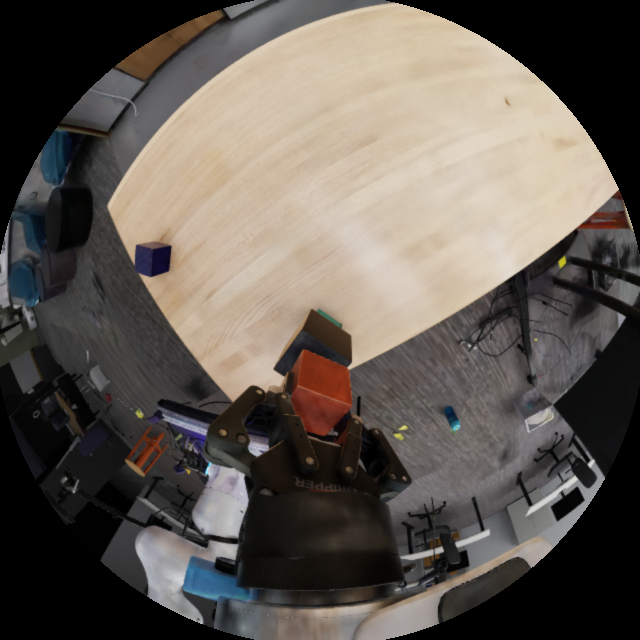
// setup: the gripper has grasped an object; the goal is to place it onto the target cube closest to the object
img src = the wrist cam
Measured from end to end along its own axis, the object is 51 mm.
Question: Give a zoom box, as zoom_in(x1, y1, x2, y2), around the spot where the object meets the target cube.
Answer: zoom_in(250, 270, 430, 450)
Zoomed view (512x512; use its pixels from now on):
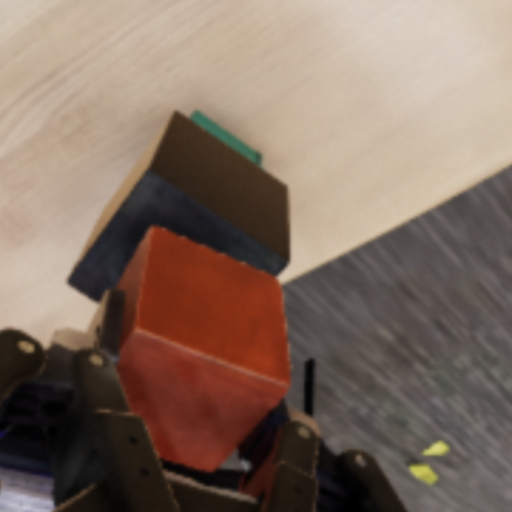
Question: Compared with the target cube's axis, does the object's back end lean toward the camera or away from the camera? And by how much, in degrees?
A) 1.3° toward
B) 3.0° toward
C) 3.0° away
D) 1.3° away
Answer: C
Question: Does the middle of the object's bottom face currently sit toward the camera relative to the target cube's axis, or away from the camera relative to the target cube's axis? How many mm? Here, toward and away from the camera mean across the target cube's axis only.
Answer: toward, 8 mm
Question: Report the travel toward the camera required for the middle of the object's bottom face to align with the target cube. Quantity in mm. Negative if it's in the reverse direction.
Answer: -8
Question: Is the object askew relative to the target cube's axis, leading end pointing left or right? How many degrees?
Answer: left, 5.6°
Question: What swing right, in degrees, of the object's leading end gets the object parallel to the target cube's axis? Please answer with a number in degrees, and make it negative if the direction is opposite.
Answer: +5.6
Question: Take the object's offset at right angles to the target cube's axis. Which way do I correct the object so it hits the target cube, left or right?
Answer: left
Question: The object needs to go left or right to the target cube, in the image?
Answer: Left
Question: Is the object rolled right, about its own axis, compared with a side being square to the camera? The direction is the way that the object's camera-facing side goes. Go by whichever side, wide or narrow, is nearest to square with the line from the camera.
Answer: yes
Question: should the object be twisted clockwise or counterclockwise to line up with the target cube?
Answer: clockwise
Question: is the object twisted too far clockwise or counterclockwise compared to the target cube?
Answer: counterclockwise
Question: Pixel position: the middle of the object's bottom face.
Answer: x=186, y=301
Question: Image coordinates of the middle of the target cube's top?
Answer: x=173, y=274
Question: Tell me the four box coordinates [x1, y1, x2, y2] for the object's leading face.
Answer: [96, 222, 282, 366]
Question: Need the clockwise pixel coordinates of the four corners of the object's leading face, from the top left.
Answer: x=151, y=222, x=282, y=277, x=215, y=366, x=96, y=321
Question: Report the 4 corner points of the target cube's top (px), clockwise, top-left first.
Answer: x=147, y=167, x=292, y=262, x=195, y=363, x=63, y=283
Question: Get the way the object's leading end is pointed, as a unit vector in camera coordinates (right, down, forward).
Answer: [0.03, -0.43, 0.90]
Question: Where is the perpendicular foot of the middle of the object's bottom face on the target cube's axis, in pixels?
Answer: x=162, y=313
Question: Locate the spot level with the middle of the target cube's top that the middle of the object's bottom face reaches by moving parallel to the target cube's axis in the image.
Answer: x=194, y=263
